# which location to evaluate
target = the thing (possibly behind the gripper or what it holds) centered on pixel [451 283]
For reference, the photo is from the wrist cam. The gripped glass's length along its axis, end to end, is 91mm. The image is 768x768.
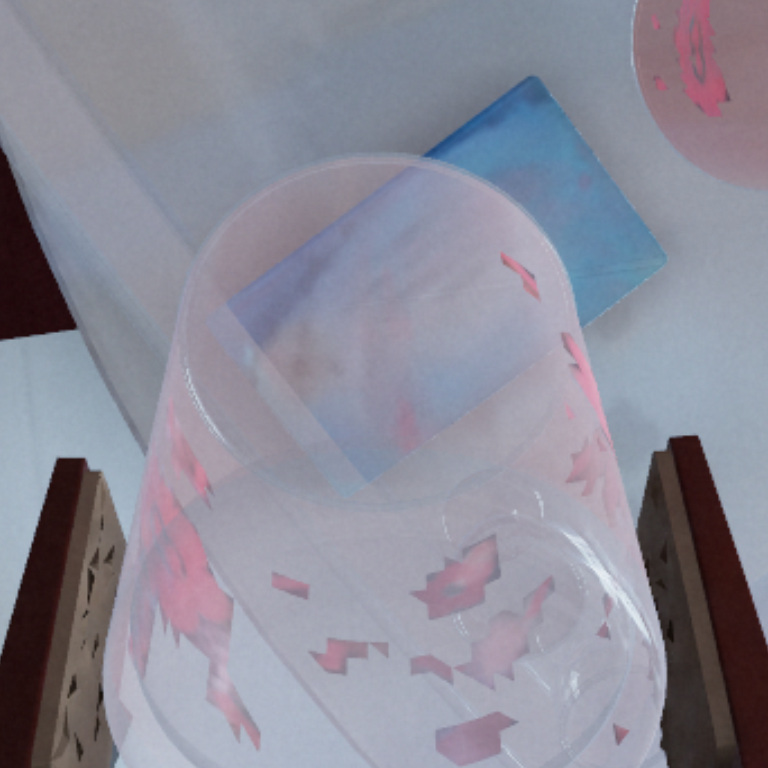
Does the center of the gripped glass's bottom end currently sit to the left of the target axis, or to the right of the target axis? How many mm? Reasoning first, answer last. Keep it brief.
Leading end at (377, 342), target at (451, 283)
Gap along the axis ≈ 61.0 mm
Pushed straight on, it lands at (374, 285)
Its miss has a component of 76.7 px to the left
Scale that way ≈ 4.56 px/mm
Offset = 76.7 / 4.56 = 16.8 mm
Answer: 16.8 mm left
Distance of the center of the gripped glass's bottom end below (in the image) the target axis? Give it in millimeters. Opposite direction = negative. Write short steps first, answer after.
Leading end at (377, 342), target at (451, 283)
Gap along the axis ≈ 61.0 mm
Pushed straight on, it lands at (374, 285)
Its miss has a component of 1.1 px toward the bottom of the picture
Scale that way ≈ 4.49 px/mm
Offset = 1.1 / 4.49 = 0.2 mm
Answer: 0.2
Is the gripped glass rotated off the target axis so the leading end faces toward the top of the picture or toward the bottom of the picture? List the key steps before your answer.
Leading end at (377, 342)
50 mm back along its center line: (381, 512)
If it were straight, that would be at (381, 423)
The difference has a component of 92.2 px toward the bottom of the picture
At about 7.32 px/mm, that's 92.2 / 7.32 = 12.6 mm
Its tail end leans asin(12.6 / 50) = 15° that way, so its leading end points toward the top of the picture
Answer: Up
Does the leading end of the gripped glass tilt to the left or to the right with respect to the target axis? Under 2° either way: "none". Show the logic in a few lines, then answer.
Leading end at (377, 342)
50 mm back along its center line: (381, 512)
If it were straight, that would be at (381, 423)
The difference has a component of 1.0 px to the right
At about 7.81 px/mm, that's 1.0 / 7.81 = 0.1 mm
Its tail end leans asin(0.1 / 50) = 0° that way
Answer: none
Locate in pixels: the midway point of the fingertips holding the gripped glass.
(379, 519)
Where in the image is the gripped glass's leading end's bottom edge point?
(376, 508)
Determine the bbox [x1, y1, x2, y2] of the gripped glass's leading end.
[176, 151, 575, 507]
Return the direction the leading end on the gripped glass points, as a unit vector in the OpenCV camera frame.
[-0.01, -0.27, 0.96]
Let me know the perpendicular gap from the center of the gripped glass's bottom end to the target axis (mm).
16.8
